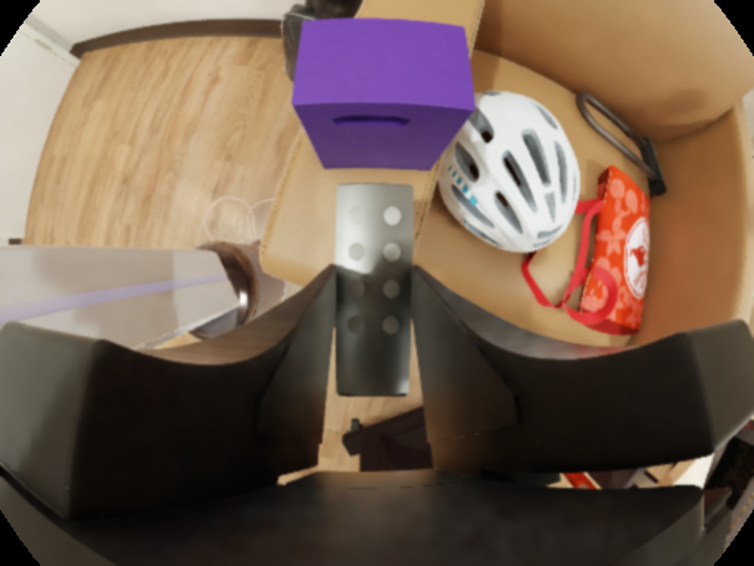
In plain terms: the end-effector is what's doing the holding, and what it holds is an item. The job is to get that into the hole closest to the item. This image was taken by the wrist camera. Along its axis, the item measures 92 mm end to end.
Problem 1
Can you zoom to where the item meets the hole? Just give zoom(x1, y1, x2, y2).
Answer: zoom(200, 70, 580, 450)
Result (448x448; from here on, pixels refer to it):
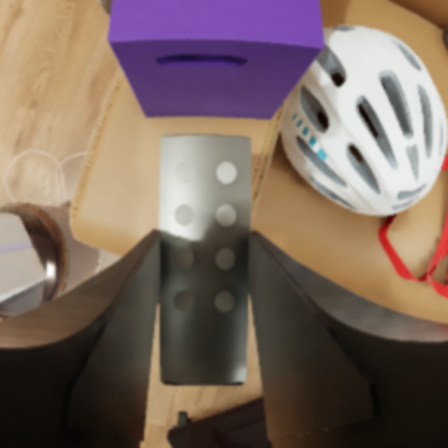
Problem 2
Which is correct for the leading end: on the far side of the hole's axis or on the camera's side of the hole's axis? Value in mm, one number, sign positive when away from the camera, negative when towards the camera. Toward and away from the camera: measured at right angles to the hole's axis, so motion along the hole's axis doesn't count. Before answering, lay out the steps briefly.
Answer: Leading end at (206, 136), hole at (201, 60)
Gap along the axis ≈ 28.4 mm
Pushed straight in, it lands at (206, 65)
Its miss has a component of 5.3 px away from the camera
Scale that way ≈ 1.12 px/mm
Offset = 5.3 / 1.12 = 4.7 mm
Final answer: 4.7
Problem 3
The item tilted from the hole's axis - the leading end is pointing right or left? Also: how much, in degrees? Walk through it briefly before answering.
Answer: Leading end at (206, 136)
50 mm back along its center line: (204, 275)
If it were straight, that would be at (205, 275)
The difference has a component of 0.9 px left
At about 2.8 px/mm, that's 0.9 / 2.8 = 0.3 mm
Its back end leans asin(0.3 / 50) = 0° that way
Final answer: 0°
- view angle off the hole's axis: 64°
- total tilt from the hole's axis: 1°
